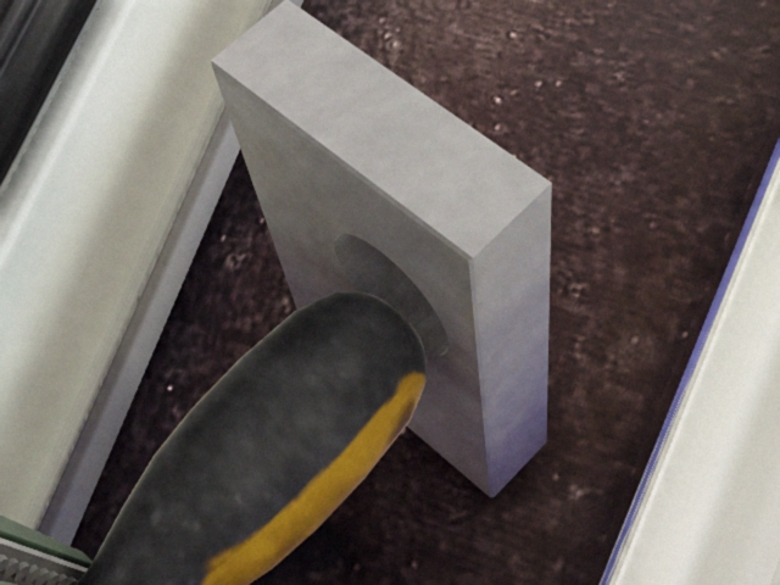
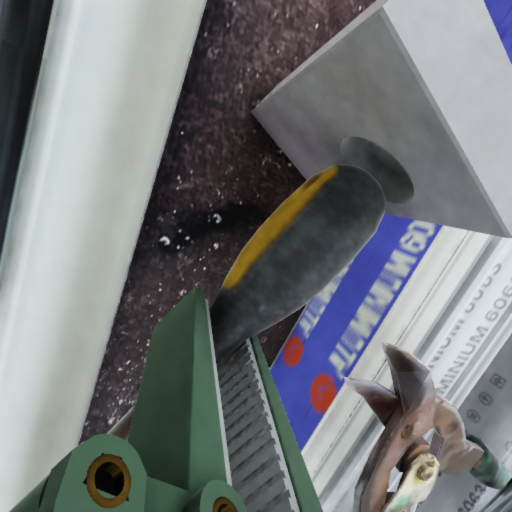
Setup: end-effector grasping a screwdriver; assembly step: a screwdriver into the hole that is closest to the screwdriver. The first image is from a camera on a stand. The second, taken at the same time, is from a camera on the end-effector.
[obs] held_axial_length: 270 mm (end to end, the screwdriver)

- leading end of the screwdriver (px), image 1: [398, 317]
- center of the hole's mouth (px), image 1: [390, 295]
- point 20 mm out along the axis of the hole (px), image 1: [315, 366]
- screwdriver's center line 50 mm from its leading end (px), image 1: [216, 509]
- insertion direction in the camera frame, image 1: [0.70, -0.66, 0.29]
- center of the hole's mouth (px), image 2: [374, 171]
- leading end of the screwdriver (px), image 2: [368, 178]
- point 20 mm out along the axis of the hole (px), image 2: [332, 213]
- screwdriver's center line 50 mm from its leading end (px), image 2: [272, 278]
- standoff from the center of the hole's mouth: 0.7 mm
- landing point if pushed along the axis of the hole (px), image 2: [369, 176]
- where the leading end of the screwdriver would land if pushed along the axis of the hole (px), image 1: [401, 315]
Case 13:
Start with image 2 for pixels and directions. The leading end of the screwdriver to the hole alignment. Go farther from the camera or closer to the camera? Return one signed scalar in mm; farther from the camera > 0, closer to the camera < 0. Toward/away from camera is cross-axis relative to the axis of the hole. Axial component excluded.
-5.4
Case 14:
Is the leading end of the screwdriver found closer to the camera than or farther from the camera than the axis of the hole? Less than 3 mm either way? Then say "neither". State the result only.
farther
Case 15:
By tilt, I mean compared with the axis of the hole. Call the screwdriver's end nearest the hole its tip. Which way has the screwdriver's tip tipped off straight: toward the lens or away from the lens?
Toward the lens, by 2.6°.
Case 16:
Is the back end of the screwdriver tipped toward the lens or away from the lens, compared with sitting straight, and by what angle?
Away from the lens, 2.6°
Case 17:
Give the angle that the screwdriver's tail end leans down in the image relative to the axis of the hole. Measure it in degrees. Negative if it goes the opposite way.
1.3
